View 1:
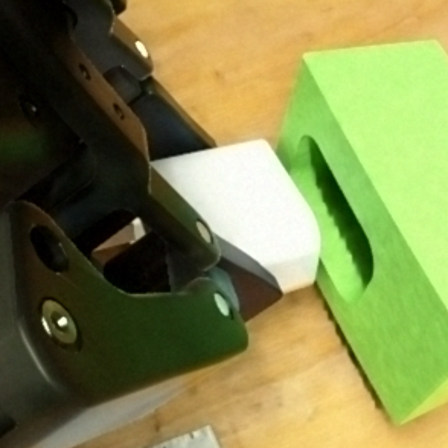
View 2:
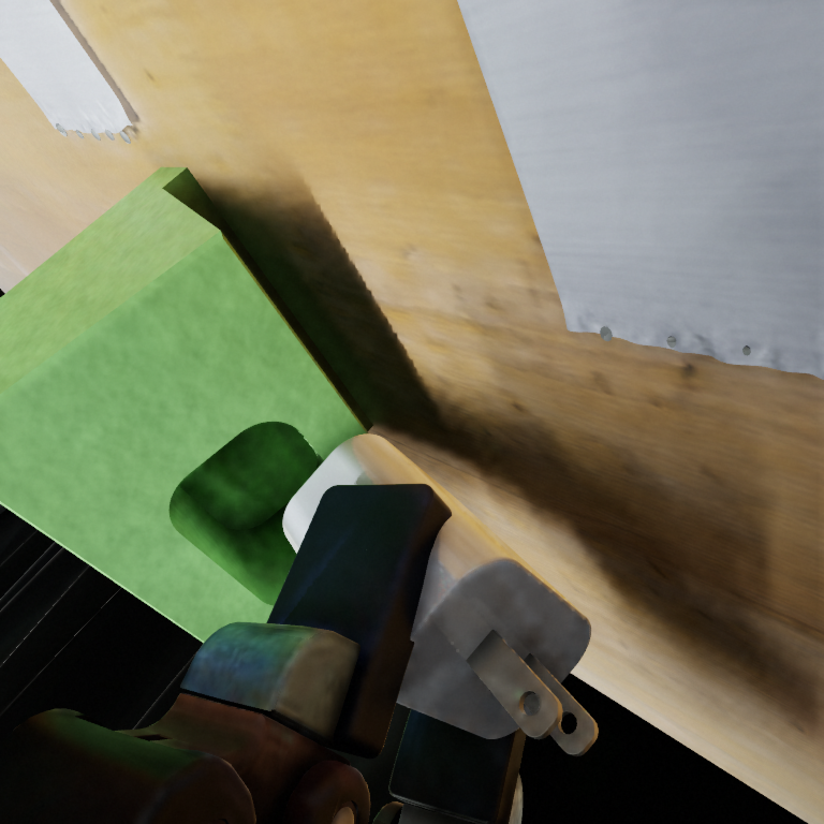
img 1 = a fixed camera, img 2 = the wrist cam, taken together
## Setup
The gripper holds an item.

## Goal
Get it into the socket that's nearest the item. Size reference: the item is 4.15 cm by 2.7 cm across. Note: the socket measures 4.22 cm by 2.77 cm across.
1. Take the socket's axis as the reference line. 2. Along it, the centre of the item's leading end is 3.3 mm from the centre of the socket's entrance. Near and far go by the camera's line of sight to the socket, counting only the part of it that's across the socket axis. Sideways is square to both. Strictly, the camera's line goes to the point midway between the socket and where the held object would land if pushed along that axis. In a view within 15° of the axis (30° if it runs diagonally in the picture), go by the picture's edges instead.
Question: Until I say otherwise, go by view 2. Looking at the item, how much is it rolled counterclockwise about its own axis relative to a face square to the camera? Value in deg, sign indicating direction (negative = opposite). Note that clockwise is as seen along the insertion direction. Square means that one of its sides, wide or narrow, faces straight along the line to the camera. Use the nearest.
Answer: +10
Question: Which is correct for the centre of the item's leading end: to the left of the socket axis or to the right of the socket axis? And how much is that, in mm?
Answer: 15.6 mm right
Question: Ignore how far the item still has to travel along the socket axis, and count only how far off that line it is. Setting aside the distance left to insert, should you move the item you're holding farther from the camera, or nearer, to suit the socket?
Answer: Nearer
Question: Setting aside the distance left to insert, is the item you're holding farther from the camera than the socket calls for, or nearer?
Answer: Farther
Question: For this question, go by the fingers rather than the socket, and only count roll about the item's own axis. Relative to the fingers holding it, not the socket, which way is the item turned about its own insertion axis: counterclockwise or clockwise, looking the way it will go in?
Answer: Counterclockwise
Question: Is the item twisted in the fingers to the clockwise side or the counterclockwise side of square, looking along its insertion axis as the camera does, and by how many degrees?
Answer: the counterclockwise side, 8 degrees
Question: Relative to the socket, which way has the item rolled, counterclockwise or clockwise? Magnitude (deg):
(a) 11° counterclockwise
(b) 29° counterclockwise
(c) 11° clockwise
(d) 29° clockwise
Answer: a
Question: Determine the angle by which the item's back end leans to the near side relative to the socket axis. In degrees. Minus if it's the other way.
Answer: +1
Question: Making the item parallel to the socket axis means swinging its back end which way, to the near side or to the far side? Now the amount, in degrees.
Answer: 1° to the far side
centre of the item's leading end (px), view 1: (283, 210)
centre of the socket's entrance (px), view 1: (327, 219)
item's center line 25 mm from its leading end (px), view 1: (199, 232)
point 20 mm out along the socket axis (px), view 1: (254, 238)
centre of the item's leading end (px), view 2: (378, 518)
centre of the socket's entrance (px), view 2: (280, 520)
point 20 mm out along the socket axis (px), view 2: (321, 584)
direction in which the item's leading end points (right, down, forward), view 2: [-0.50, -0.40, 0.76]
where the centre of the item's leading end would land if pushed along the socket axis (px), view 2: (371, 510)
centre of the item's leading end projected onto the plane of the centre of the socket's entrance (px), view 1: (294, 208)
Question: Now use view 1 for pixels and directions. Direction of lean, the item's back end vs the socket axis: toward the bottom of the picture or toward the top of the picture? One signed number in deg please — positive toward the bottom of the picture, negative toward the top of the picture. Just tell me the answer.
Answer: +1
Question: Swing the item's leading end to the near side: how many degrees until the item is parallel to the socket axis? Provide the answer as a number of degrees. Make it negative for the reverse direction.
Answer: 0
